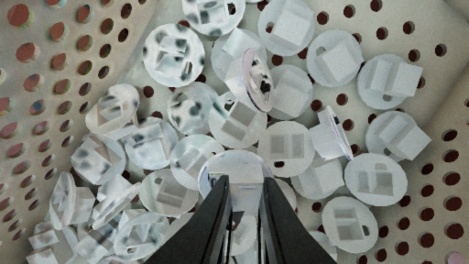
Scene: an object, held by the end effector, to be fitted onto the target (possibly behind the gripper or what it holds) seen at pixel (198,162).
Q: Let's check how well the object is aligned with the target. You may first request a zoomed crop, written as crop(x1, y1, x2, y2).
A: crop(130, 34, 360, 264)
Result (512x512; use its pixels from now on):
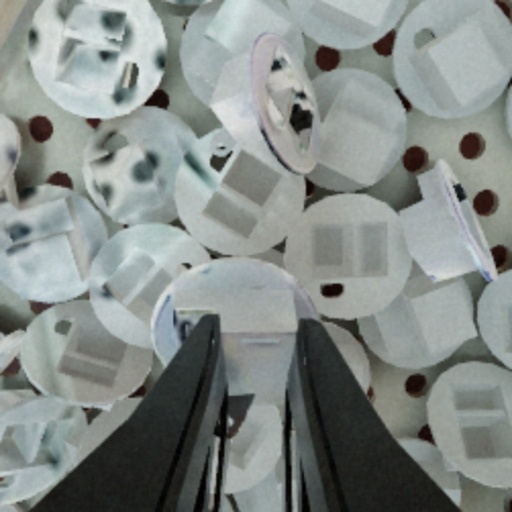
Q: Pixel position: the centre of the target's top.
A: (153, 286)
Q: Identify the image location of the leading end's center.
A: (234, 325)
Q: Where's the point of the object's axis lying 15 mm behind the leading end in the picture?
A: (236, 375)
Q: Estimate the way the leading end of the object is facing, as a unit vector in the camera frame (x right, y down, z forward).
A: [-0.01, -0.42, 0.91]
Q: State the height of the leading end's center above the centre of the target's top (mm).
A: 31.0
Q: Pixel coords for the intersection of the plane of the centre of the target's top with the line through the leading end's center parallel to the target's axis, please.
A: (231, 285)
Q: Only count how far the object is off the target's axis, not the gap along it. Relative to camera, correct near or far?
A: Far
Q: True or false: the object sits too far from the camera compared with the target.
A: False
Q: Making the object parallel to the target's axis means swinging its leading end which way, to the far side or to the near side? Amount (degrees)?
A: 16° to the far side
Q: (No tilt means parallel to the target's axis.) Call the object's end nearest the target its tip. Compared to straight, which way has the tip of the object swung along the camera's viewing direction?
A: Toward the camera
